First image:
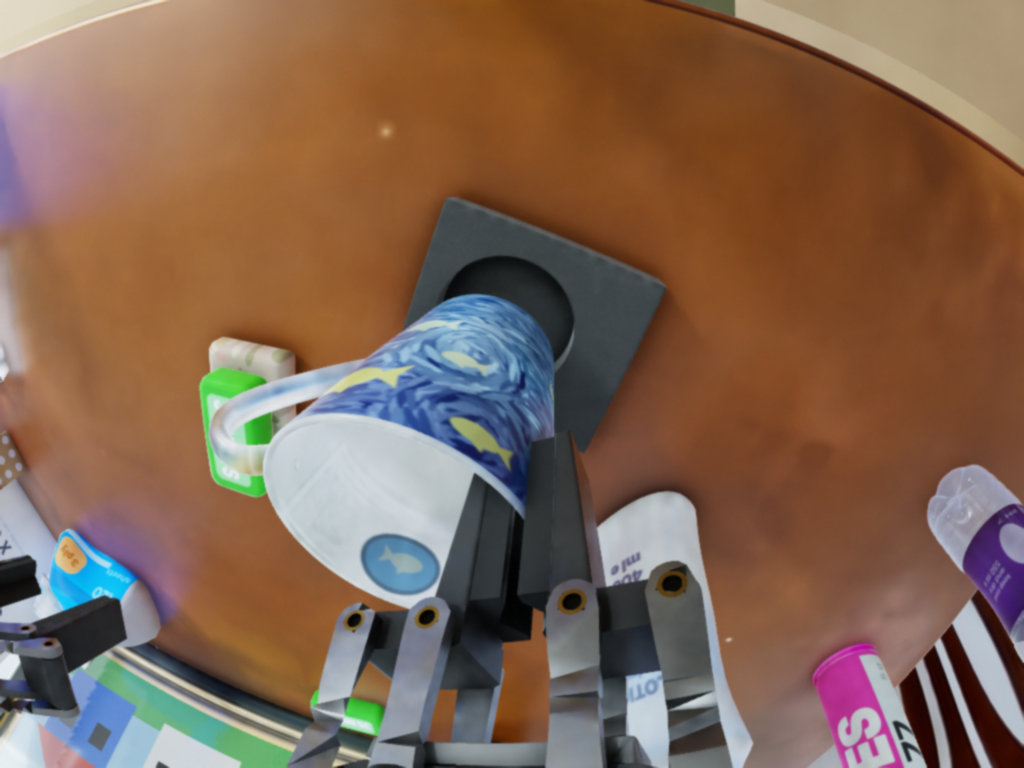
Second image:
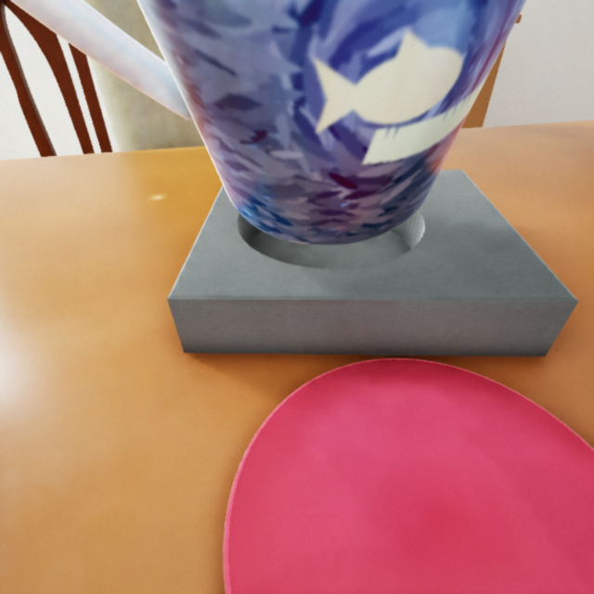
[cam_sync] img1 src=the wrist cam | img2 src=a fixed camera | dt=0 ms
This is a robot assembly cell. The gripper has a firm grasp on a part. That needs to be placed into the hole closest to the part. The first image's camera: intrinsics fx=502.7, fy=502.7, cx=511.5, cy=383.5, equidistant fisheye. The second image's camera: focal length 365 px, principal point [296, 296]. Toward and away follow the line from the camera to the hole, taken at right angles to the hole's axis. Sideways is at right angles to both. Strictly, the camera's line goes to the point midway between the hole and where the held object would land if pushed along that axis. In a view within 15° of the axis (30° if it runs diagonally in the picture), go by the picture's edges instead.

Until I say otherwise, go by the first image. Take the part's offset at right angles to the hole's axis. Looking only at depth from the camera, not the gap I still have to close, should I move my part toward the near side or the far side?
Toward the near side.
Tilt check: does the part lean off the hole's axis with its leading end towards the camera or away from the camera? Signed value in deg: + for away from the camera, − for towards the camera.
-14
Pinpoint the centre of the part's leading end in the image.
[485, 354]
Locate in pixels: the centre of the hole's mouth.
[502, 326]
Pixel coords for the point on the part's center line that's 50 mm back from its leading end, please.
[452, 421]
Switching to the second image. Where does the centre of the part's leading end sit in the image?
[326, 178]
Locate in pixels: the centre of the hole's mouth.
[329, 216]
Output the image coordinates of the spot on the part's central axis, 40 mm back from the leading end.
[328, 38]
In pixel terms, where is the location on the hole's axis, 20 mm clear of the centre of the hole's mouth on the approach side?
[331, 164]
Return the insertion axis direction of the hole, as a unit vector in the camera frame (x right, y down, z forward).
[0.02, 0.78, 0.63]
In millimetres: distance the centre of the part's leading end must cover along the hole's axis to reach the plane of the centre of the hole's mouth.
19 mm
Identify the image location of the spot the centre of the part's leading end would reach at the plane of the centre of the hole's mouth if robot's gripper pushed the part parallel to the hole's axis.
[324, 229]
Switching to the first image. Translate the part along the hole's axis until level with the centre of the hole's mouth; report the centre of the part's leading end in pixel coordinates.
[492, 342]
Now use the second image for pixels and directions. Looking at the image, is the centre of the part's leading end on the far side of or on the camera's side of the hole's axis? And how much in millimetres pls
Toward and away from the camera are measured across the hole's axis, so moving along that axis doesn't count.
camera's side, 10 mm
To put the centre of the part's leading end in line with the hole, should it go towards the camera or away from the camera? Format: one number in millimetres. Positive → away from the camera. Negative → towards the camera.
+10
